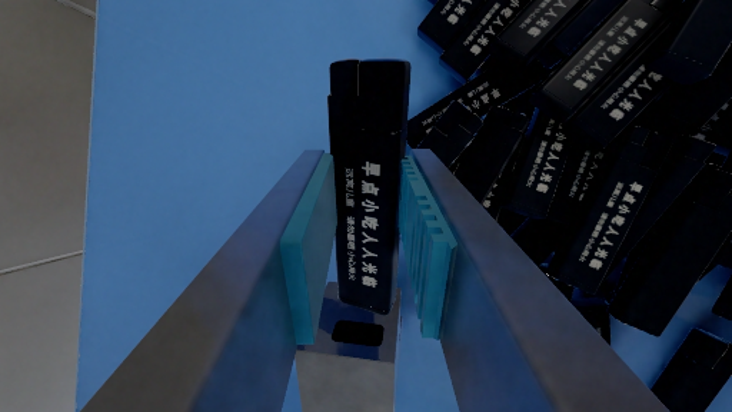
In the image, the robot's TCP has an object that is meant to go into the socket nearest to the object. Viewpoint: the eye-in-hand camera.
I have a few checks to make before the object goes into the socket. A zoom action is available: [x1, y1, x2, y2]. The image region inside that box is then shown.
[210, 2, 620, 412]
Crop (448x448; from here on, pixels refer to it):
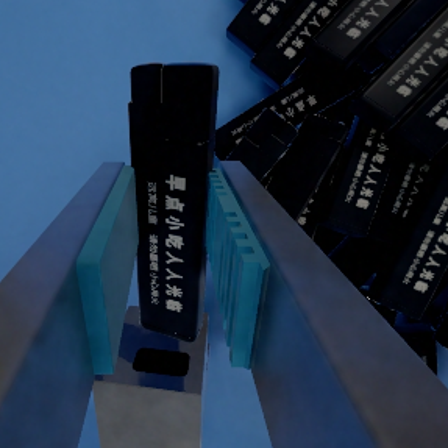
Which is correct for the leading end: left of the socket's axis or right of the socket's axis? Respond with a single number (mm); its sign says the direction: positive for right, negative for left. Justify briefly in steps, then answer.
Leading end at (171, 325), socket at (161, 361)
Gap along the axis ≈ 22.1 mm
Pushed straight in, it lands at (172, 375)
Its miss has a component of 10.3 px right
Scale that way ≈ 2.68 px/mm
Offset = 10.3 / 2.68 = 3.8 mm
Answer: 3.8
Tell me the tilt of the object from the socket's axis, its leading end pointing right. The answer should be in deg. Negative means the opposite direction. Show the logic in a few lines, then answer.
Leading end at (171, 325)
50 mm back along its center line: (171, 183)
If it were straight, that would be at (168, 178)
The difference has a component of 2.4 px right
At about 3.66 px/mm, that's 2.4 / 3.66 = 0.7 mm
Its back end leans asin(0.7 / 50) = 1° that way, so its leading end points left
Answer: -1
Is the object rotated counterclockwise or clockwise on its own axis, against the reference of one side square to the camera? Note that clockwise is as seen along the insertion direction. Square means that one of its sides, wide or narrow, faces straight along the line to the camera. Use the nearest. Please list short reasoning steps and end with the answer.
Across its leading end, its midline runs from (144, 316) to (199, 333)
Square to the camera, that would run from (141, 324) to (201, 325)
So it's rolled about 22° clockwise
Answer: Clockwise
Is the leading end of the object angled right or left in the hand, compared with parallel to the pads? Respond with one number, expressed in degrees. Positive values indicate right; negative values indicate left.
0
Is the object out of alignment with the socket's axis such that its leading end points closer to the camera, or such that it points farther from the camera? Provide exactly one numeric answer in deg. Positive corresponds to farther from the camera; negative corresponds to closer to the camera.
6
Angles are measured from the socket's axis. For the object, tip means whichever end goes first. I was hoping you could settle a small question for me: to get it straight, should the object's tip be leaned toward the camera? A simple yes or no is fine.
Yes
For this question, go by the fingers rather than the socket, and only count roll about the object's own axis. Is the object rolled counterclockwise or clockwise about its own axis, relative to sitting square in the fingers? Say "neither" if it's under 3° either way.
Clockwise
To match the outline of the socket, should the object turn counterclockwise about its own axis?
Yes
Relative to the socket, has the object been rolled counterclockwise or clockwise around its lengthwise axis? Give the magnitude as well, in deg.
13° clockwise
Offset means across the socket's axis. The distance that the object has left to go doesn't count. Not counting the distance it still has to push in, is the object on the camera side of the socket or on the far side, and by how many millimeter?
On the camera side, 6.6 mm.
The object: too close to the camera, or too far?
Too close
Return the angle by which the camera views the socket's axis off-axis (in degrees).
45
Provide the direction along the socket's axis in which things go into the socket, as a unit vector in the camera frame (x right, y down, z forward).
[0.01, 0.94, 0.35]
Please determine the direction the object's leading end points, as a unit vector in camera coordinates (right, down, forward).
[0.00, 0.90, 0.44]
